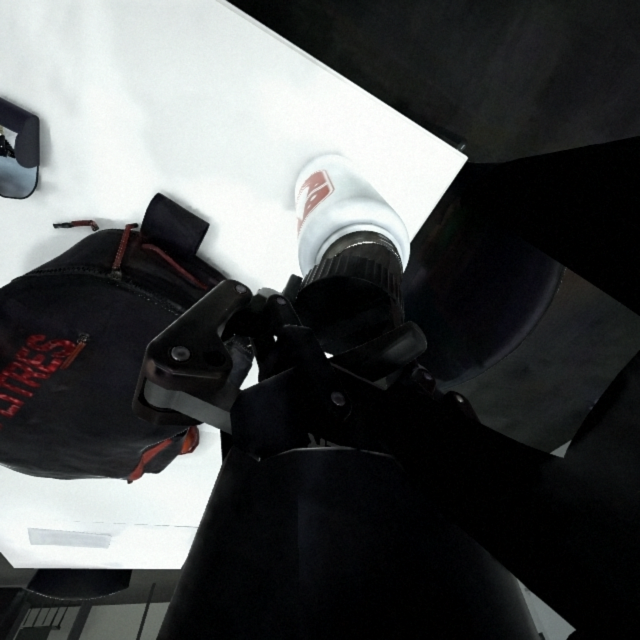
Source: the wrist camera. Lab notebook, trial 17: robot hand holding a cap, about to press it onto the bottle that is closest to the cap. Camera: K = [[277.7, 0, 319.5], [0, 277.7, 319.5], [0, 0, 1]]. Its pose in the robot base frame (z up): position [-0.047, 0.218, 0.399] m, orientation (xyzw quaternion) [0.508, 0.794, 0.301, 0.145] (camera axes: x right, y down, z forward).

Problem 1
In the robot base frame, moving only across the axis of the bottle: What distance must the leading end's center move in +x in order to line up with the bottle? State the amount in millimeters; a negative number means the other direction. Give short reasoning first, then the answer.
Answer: Move right ≈ 12.7 mm, along [-0.72, 0.69, 0.00]
Move away from the camera ≈ -1.0 mm, along [0.69, 0.72, 0.00]
x: 12.7 × -0.72 + -1.0 × 0.69 = -9.8 mm
So: -9.8
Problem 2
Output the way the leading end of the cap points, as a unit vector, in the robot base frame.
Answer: [-0.19, 0.20, -0.96]
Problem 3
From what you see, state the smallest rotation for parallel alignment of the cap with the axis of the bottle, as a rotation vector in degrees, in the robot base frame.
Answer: [-12, -11, 0]
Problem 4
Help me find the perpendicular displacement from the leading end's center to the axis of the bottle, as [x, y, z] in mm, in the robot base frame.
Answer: [-9.9, 8.1, 0.0]
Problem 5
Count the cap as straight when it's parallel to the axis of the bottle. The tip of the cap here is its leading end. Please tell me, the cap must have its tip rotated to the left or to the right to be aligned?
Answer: To the left.
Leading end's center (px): (350, 299)
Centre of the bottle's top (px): (363, 280)
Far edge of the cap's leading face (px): (362, 334)
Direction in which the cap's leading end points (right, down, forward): [0.19, -0.68, 0.71]
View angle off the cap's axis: 39 deg
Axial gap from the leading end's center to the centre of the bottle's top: 15.7 mm
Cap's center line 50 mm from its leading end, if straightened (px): (365, 352)
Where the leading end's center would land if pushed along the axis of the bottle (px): (346, 287)
